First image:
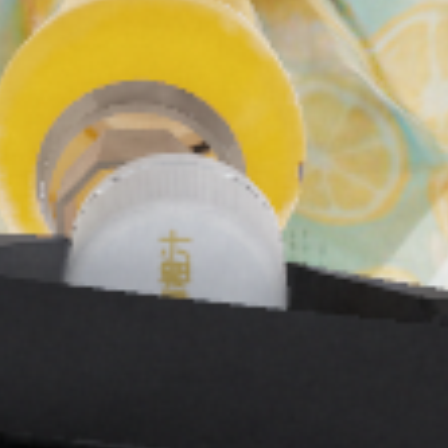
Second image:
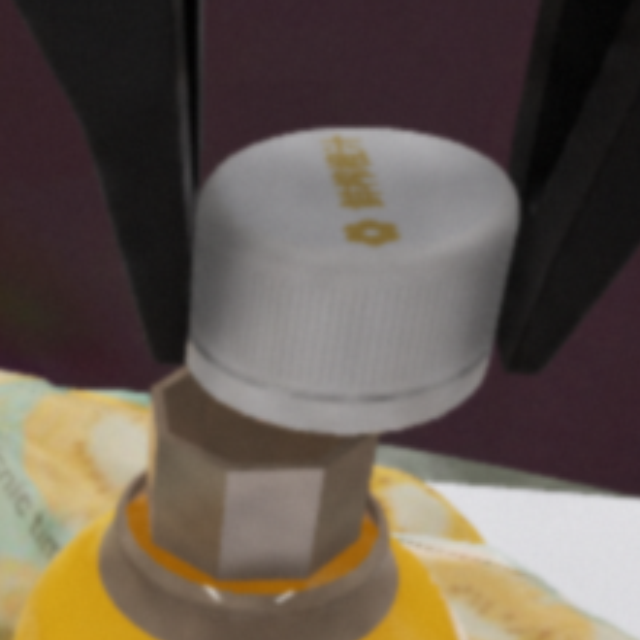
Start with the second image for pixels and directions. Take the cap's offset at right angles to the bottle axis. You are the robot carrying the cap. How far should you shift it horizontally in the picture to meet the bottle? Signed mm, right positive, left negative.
-6.5 mm
